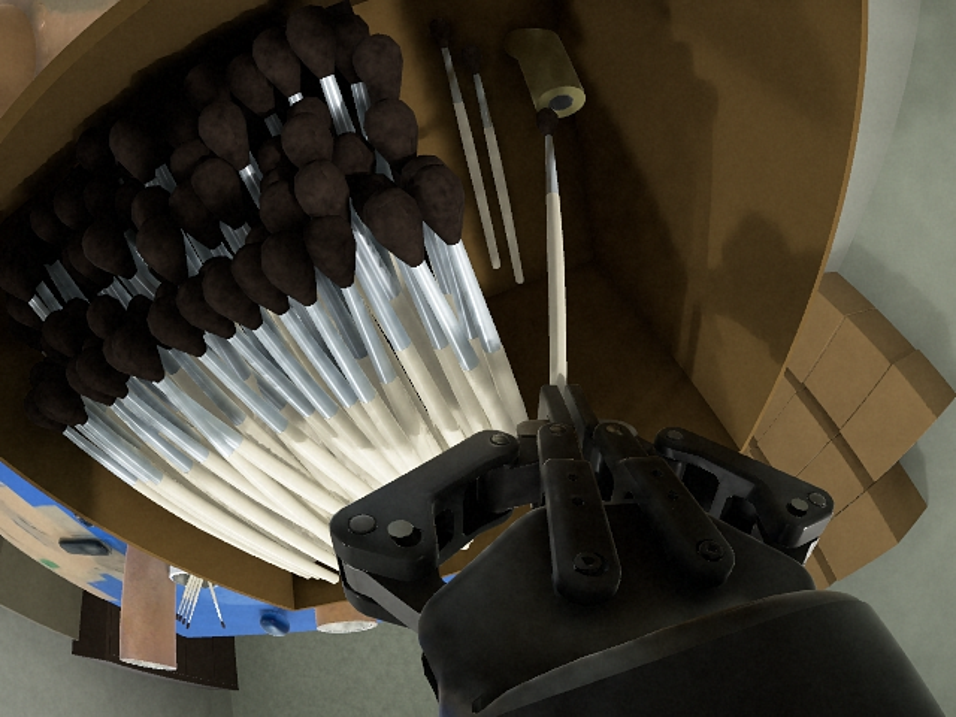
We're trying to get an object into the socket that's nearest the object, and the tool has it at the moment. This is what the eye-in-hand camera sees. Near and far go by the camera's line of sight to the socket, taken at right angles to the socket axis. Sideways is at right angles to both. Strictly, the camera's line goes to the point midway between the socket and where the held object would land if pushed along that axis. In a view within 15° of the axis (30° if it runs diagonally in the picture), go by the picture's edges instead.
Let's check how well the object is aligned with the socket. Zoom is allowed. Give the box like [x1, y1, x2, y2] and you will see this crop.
[460, 50, 610, 200]
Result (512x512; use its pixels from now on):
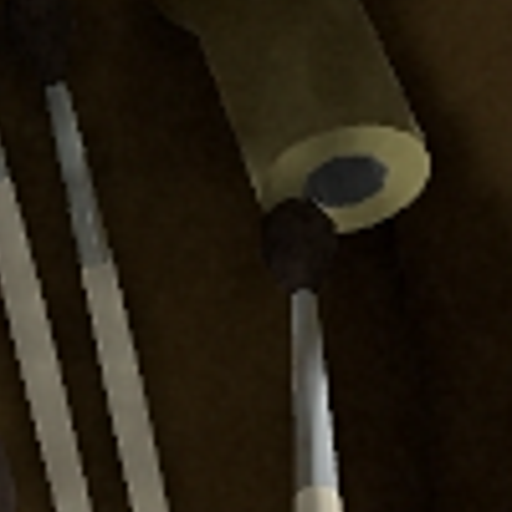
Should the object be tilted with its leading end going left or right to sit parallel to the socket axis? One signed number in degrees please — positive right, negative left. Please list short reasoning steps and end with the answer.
Leading end at (296, 210)
50 mm back along its center line: (314, 452)
If it were straight, that would be at (383, 467)
The difference has a component of 59.1 px left
At about 6.87 px/mm, that's 59.1 / 6.87 = 8.6 mm
Its rear end leans asin(8.6 / 50) = 10° that way, so its leading end points right
=> -10
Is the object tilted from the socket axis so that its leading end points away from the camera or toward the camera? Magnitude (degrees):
away, 10 deg
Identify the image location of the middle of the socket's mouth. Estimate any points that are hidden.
(346, 181)
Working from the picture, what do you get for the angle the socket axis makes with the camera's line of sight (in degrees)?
53 deg
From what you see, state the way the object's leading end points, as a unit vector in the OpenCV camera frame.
[0.03, -0.98, 0.19]
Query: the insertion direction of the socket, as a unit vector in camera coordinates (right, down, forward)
[-0.19, -0.98, 0.10]
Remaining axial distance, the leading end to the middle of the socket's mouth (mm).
3.7 mm
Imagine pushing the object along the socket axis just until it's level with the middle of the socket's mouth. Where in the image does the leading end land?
(290, 193)
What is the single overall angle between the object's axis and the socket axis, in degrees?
14 deg
